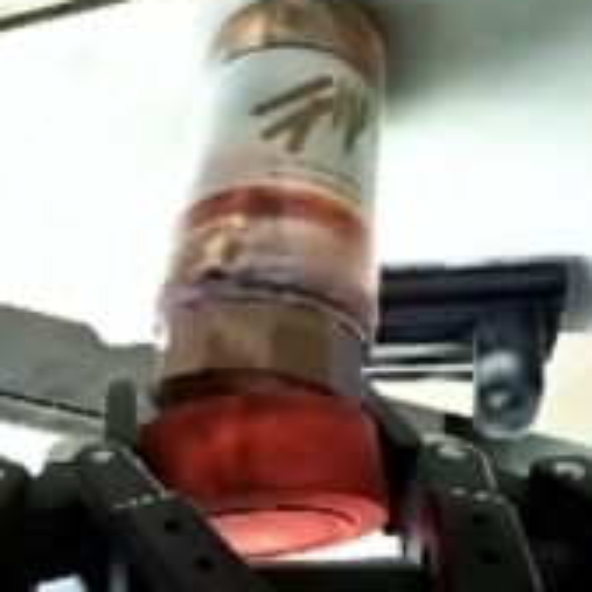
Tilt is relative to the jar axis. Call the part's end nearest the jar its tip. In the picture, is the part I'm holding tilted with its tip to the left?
Yes
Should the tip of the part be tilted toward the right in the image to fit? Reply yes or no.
yes
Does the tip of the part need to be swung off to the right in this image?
Yes.
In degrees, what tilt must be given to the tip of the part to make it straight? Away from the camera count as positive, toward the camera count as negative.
-2°
